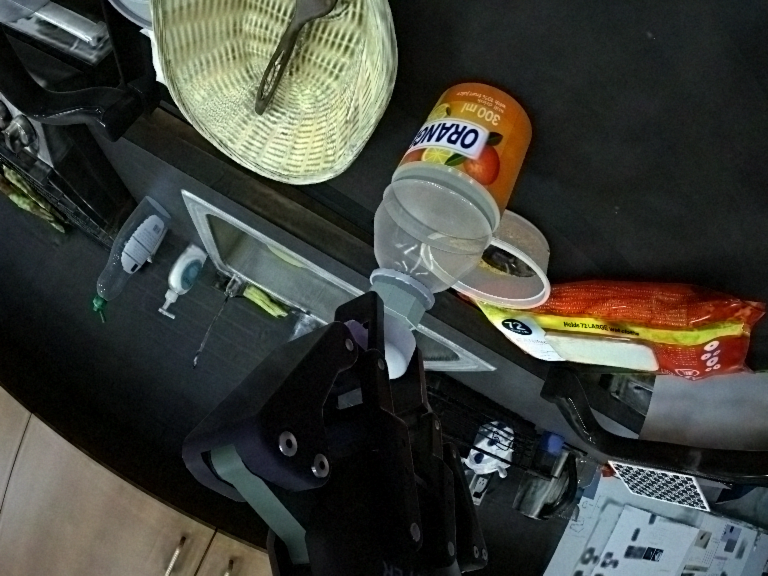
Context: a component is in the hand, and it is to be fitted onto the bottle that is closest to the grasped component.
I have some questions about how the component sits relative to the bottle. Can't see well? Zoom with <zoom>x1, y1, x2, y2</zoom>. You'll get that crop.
<zoom>330, 260, 470, 400</zoom>
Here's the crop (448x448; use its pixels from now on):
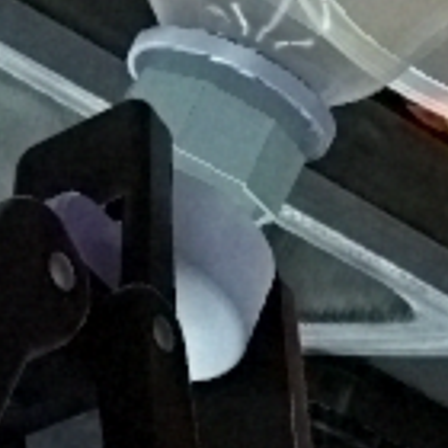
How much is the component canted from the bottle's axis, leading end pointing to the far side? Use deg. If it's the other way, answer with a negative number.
23
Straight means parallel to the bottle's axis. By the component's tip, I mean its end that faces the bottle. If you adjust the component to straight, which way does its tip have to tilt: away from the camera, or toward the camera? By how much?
Toward the camera, 23 degrees
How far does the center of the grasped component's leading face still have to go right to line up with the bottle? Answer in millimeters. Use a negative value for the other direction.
-0.4
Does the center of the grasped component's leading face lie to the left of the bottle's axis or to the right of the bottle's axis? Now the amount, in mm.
right, 0.4 mm
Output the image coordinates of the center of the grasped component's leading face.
(161, 238)
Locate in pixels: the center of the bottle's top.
(186, 182)
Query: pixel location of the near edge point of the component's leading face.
(192, 173)
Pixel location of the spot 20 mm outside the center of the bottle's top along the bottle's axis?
(126, 304)
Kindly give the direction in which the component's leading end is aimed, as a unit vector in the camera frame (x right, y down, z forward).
[0.35, -0.68, 0.65]
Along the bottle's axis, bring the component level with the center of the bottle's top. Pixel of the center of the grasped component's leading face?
(188, 183)
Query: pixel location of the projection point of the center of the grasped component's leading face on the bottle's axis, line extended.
(159, 237)
